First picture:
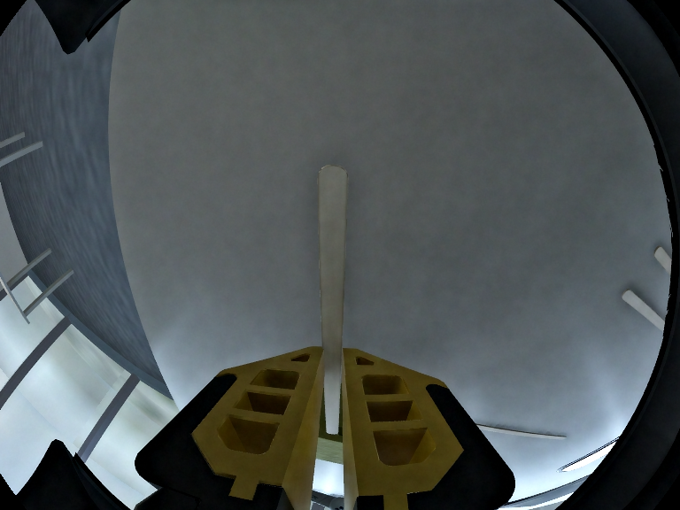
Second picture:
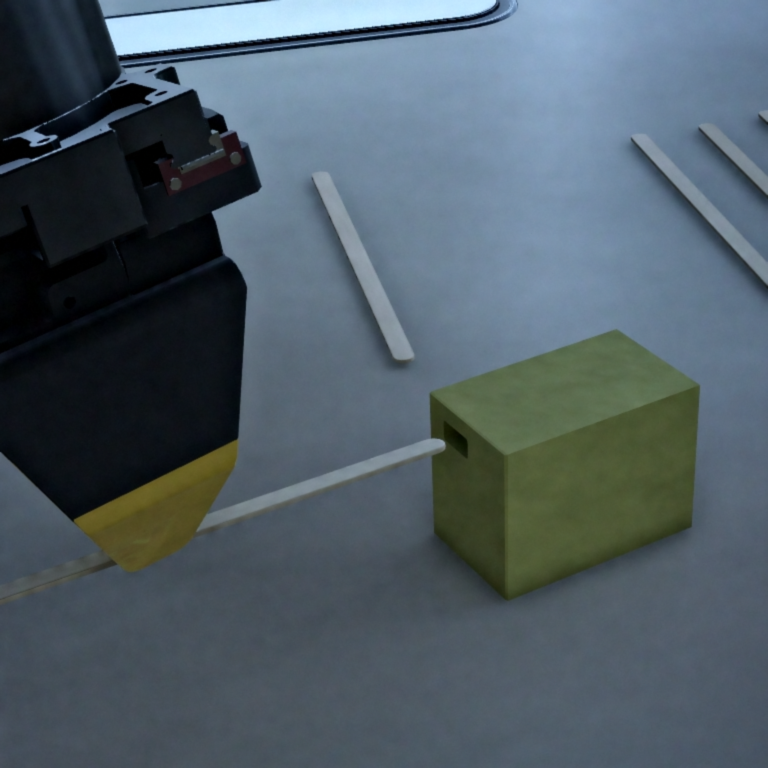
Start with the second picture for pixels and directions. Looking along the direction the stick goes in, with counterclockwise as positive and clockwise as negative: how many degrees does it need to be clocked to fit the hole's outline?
-9°

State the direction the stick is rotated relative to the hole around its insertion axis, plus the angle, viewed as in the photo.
counterclockwise, 9°

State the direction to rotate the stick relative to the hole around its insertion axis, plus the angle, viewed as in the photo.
clockwise, 9°

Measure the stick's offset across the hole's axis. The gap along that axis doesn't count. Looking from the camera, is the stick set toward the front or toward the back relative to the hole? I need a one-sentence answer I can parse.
It is set toward the front.

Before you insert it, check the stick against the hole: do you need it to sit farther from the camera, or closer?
Farther
